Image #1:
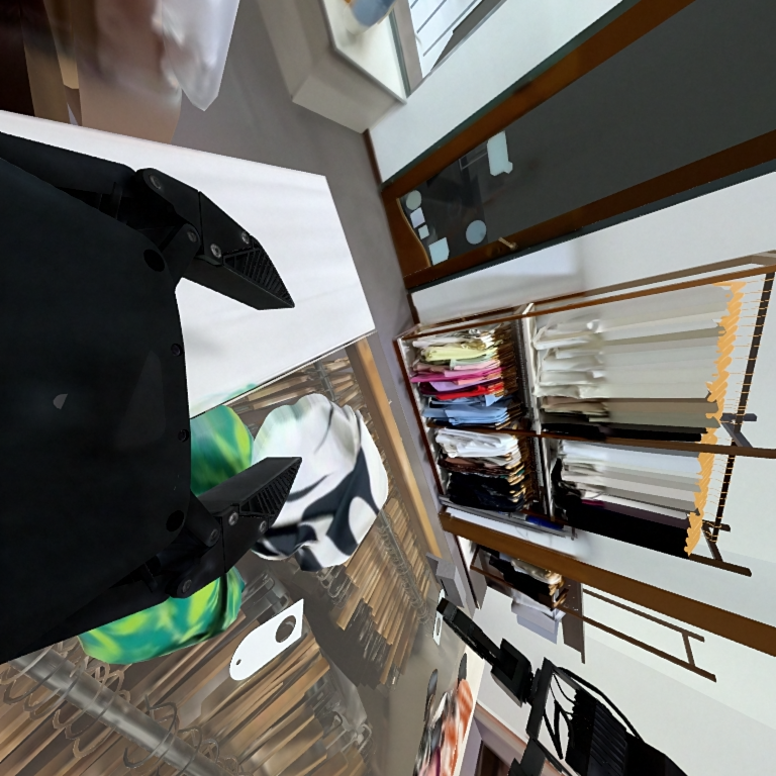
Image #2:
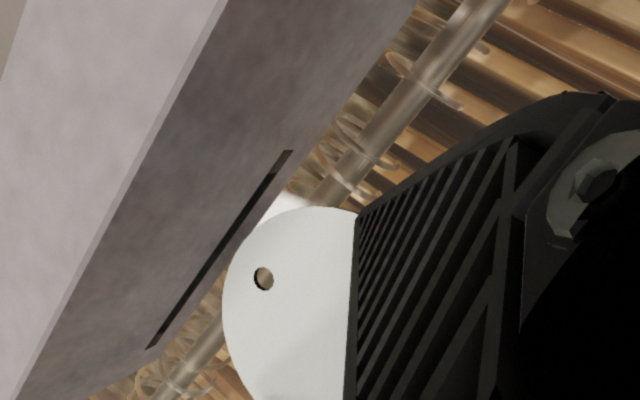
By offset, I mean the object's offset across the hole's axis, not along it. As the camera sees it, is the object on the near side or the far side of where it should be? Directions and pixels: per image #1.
the far side
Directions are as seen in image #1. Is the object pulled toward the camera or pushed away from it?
pushed
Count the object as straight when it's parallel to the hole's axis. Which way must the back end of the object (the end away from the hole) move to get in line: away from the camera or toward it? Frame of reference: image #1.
Toward it
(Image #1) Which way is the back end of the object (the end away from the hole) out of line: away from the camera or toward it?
Away from the camera
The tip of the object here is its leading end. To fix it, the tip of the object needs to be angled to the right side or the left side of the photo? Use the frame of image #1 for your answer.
It needs to be angled to the right side.
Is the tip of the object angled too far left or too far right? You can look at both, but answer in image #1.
Too far left
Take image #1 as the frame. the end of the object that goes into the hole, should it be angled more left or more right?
right
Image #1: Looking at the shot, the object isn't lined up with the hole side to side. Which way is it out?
Left
